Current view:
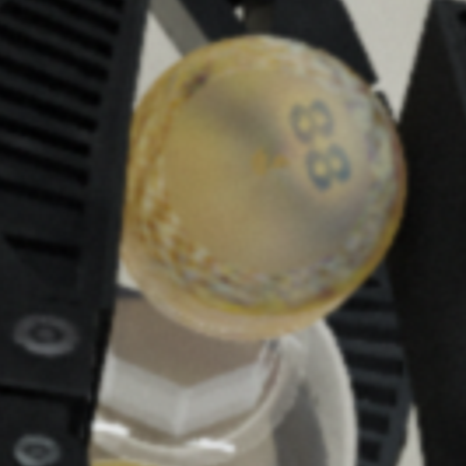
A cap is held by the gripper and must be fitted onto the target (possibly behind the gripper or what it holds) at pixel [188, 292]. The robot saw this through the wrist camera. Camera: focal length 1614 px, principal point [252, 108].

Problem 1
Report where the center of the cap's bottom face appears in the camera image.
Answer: [243, 205]

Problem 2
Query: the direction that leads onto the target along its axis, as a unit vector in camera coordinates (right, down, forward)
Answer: [-0.11, 0.48, 0.87]

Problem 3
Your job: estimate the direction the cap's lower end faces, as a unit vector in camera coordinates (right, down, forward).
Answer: [-0.15, 0.28, 0.95]

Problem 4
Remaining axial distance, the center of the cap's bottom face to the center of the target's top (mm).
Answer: 6 mm

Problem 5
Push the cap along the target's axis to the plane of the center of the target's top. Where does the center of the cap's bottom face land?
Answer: [238, 226]

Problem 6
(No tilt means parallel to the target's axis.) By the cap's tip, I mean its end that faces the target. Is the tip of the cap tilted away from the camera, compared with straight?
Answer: Yes

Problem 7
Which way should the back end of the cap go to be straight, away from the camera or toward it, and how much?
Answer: Away from the camera, 11 degrees.

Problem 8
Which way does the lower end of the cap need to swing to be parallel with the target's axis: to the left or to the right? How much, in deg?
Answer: right, 5 degrees

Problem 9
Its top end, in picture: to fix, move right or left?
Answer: left

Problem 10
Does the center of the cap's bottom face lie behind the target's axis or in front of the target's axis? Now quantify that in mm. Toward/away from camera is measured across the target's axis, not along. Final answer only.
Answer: behind, 9 mm
